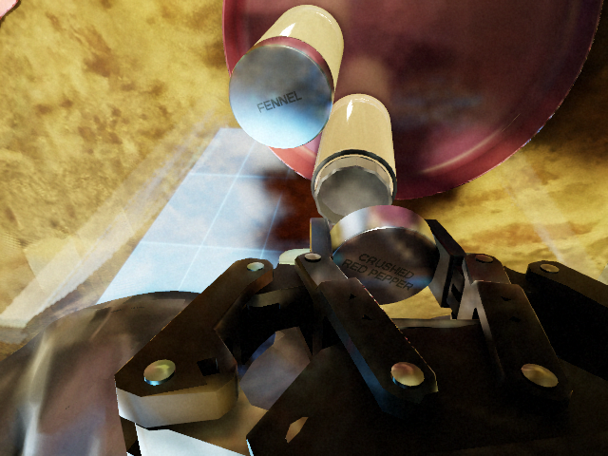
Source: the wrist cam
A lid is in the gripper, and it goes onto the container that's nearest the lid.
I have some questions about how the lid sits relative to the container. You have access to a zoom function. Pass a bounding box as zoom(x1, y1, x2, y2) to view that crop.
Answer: zoom(270, 120, 510, 360)
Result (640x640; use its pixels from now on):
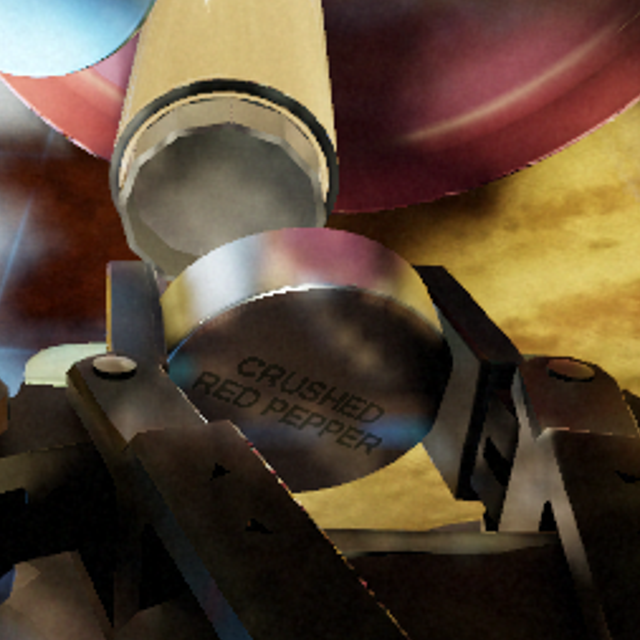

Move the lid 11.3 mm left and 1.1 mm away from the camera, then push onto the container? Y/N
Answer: No. Swing the lid's back end 8° left and 2° toward the camera, pivoting on its leading end. Then make that move, and slide it straight on.
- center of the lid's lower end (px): (286, 340)
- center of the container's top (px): (220, 213)
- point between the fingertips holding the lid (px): (267, 315)
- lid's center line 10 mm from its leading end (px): (297, 387)
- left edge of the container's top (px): (117, 212)
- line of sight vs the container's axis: 34°
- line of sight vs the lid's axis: 44°

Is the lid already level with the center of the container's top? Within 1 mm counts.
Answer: no
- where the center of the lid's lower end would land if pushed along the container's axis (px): (283, 208)
